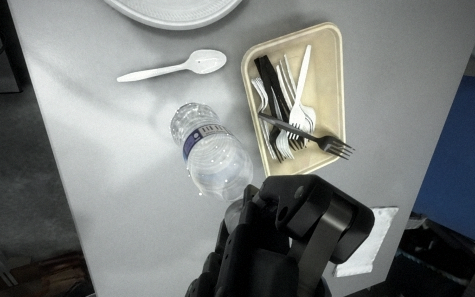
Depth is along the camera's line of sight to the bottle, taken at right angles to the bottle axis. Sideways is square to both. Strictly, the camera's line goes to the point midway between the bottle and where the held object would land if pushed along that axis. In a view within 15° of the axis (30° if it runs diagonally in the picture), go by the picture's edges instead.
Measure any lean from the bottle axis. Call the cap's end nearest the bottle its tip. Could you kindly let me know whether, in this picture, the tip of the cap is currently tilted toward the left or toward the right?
The tip is tilted toward the right.
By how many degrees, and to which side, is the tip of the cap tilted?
6° to the right
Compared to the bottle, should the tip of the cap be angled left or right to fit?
Left.
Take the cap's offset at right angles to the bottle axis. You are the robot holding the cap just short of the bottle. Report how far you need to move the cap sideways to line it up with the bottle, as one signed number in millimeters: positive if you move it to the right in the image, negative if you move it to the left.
+4.3 mm
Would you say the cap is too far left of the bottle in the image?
Yes
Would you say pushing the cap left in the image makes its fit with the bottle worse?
Yes
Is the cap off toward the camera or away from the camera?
toward the camera
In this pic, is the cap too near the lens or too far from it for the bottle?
Too near
